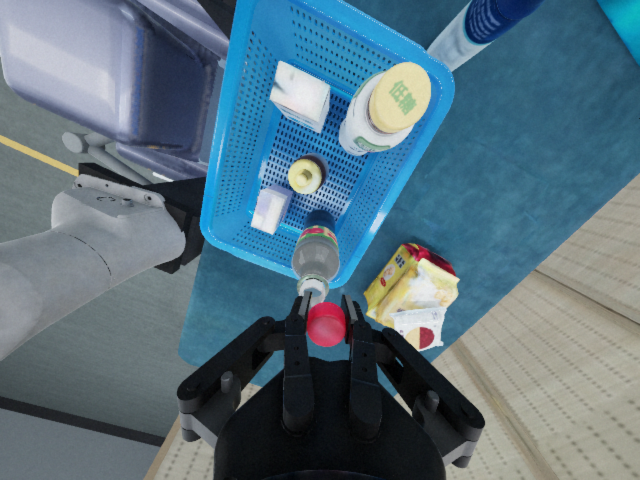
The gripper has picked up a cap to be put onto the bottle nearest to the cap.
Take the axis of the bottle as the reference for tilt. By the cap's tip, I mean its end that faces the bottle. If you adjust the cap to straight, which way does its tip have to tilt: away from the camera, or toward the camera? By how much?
Toward the camera, 9 degrees

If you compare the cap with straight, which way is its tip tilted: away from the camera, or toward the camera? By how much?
Away from the camera, 9 degrees

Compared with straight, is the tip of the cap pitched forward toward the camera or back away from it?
The tip is pitched back away from the camera.

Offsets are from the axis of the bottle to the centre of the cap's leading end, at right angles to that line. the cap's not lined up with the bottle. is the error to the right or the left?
to the right

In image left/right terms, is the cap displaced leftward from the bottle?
No

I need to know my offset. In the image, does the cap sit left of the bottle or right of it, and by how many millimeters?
Right of it, 14 mm
